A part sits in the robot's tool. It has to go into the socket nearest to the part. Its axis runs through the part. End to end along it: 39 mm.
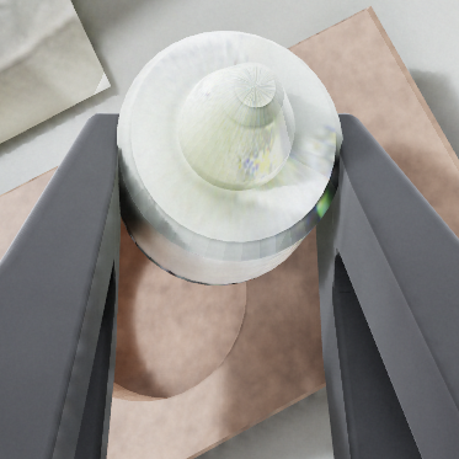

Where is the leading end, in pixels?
[214, 184]

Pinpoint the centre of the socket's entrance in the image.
[141, 289]

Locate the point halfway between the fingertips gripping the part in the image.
[221, 154]

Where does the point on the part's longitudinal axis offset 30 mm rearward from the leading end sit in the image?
[236, 110]

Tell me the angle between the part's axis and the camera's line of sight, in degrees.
13°

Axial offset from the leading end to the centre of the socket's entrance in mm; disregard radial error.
Hard to tell from nearly end-on: roughly 12 to 30 mm. A side view would settle it.

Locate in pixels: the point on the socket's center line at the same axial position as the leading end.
[104, 273]

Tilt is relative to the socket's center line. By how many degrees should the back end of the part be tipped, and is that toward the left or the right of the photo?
9°, toward the left.

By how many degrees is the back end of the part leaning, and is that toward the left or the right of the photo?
9°, toward the right.

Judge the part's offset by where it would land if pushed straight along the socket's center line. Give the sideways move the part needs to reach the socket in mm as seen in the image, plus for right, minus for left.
-12.0 mm

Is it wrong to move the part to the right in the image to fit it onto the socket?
Yes

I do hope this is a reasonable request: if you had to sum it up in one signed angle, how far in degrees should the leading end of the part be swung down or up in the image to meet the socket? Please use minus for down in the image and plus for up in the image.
+4°

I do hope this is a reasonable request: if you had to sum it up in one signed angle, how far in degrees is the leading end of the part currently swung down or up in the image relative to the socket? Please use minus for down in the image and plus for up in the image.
-4°

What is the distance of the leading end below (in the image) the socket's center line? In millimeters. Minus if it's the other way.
-9.7

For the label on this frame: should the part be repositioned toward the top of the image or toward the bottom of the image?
Bottom
